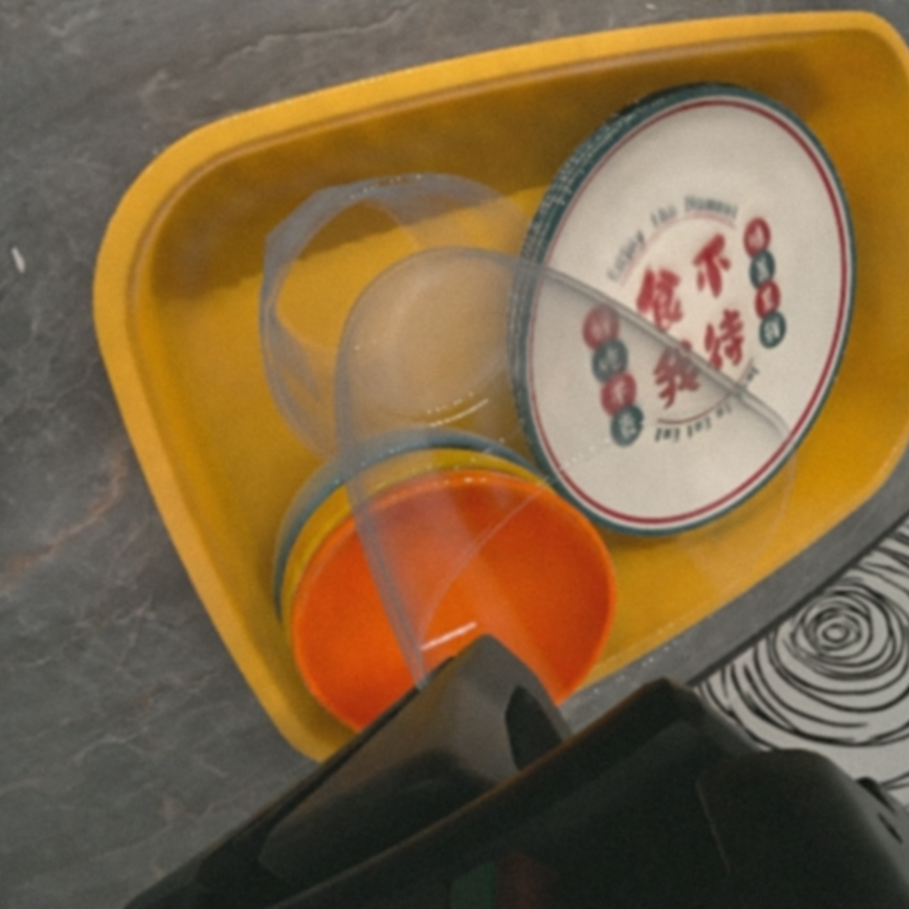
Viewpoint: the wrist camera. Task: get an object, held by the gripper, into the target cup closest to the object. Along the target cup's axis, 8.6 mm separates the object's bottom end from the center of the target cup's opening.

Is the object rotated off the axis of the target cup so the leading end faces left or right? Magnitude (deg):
Left, 0.7 degrees
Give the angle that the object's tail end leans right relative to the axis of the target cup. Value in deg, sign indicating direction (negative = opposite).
0.7
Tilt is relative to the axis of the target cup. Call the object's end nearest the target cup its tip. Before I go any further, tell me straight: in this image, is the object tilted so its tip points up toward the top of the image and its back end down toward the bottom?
Yes
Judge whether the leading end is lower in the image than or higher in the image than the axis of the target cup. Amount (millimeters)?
Higher, 3.4 mm
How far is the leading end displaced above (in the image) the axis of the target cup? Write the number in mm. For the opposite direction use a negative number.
3.4
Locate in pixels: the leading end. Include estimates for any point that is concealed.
(433, 334)
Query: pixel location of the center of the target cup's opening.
(425, 337)
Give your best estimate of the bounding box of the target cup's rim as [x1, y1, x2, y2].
[271, 182, 558, 477]
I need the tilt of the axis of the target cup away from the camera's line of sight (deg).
26.3 degrees
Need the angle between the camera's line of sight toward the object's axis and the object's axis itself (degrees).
38.1 degrees
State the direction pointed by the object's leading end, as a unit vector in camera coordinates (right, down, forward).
[-0.42, -0.44, 0.80]
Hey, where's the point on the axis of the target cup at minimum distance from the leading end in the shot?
(438, 347)
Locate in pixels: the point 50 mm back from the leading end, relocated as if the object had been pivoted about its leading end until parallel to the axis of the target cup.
(533, 405)
